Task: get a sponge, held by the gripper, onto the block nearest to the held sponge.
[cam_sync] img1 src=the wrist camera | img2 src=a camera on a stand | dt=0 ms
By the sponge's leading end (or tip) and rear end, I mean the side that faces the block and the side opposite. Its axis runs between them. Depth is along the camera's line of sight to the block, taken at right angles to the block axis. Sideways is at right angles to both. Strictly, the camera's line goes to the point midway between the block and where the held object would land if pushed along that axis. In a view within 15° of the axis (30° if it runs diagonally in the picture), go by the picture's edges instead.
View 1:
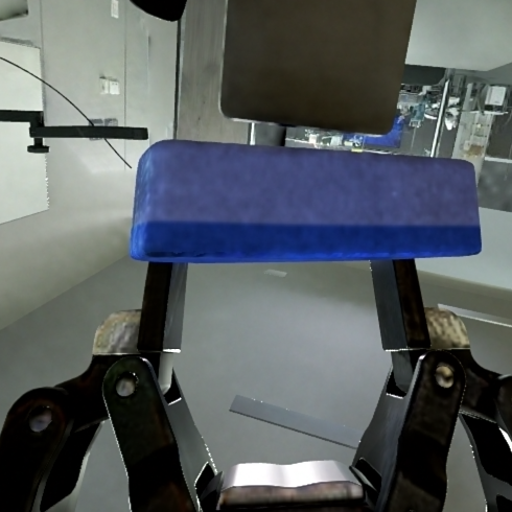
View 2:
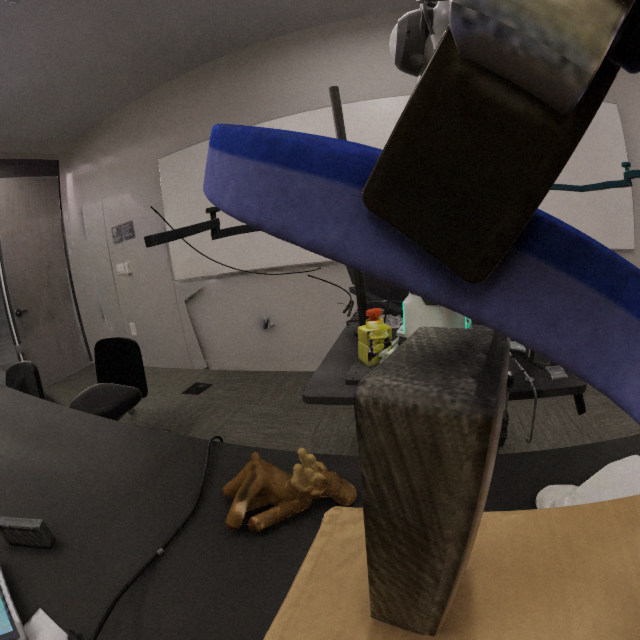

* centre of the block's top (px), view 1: (300, 126)
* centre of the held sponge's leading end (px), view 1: (284, 199)
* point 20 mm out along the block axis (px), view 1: (292, 187)
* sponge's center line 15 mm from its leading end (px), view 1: (285, 244)
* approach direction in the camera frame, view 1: [0.11, -0.96, -0.24]
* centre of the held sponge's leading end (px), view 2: (444, 256)
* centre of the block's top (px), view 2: (447, 351)
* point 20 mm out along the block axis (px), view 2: (445, 276)
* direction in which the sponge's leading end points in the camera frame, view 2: [-0.22, 0.82, 0.53]
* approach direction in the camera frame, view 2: [0.12, 0.96, 0.25]
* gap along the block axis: 24.6 mm
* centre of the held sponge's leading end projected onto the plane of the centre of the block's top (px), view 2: (447, 348)
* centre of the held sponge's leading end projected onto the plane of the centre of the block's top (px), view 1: (293, 125)
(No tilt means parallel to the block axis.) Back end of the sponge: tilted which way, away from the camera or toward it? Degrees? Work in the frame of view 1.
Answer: Toward the camera, 26°
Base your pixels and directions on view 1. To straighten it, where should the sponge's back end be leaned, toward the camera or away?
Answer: It should be leaned away from the camera.
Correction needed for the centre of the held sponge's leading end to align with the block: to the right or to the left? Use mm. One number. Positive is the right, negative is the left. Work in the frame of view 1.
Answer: 2.1
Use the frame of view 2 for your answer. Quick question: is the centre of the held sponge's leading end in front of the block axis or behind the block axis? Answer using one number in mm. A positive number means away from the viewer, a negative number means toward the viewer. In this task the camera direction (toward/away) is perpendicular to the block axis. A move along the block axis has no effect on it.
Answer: 2.1
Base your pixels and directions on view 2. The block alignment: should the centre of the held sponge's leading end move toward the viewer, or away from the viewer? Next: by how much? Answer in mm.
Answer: 2.1 mm toward
